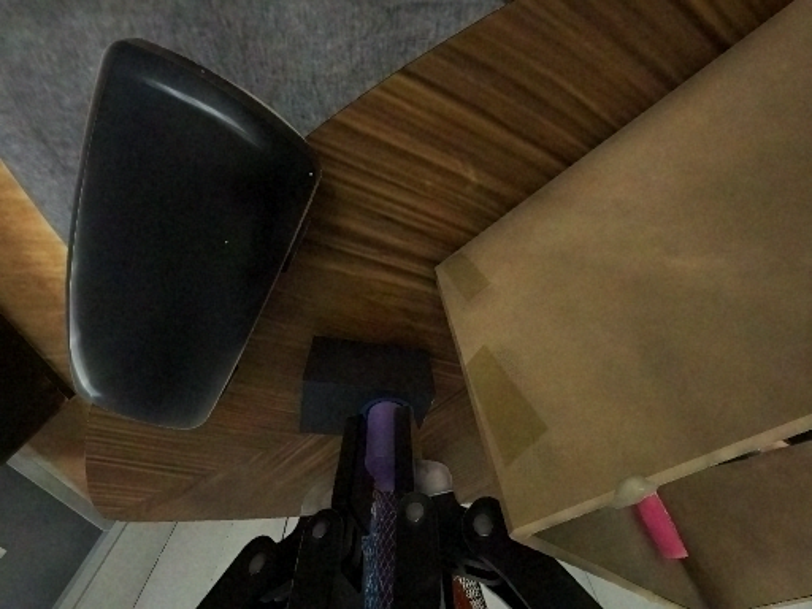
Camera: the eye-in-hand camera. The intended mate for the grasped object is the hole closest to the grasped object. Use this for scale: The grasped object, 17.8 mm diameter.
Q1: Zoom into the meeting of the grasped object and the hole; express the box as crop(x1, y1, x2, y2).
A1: crop(320, 350, 510, 540)
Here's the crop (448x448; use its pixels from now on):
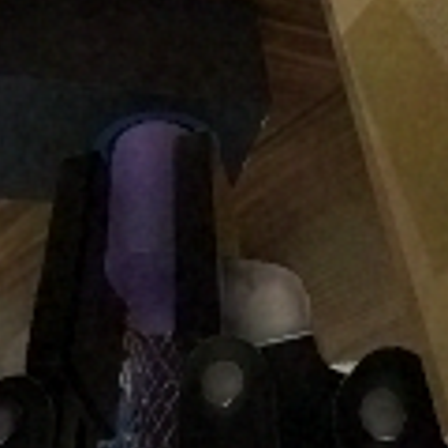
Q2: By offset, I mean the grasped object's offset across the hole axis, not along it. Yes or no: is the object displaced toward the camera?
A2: Yes
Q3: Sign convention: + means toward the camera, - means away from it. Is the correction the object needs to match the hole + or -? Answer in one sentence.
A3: The correction is -.
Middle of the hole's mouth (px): (156, 152)
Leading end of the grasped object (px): (156, 148)
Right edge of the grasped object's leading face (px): (198, 147)
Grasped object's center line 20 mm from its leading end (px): (155, 244)
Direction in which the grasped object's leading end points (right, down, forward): [-0.04, -0.54, 0.84]
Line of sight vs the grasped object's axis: 52°
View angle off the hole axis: 55°
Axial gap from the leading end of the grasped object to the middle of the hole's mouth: 8.6 mm
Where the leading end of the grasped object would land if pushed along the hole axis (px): (155, 111)
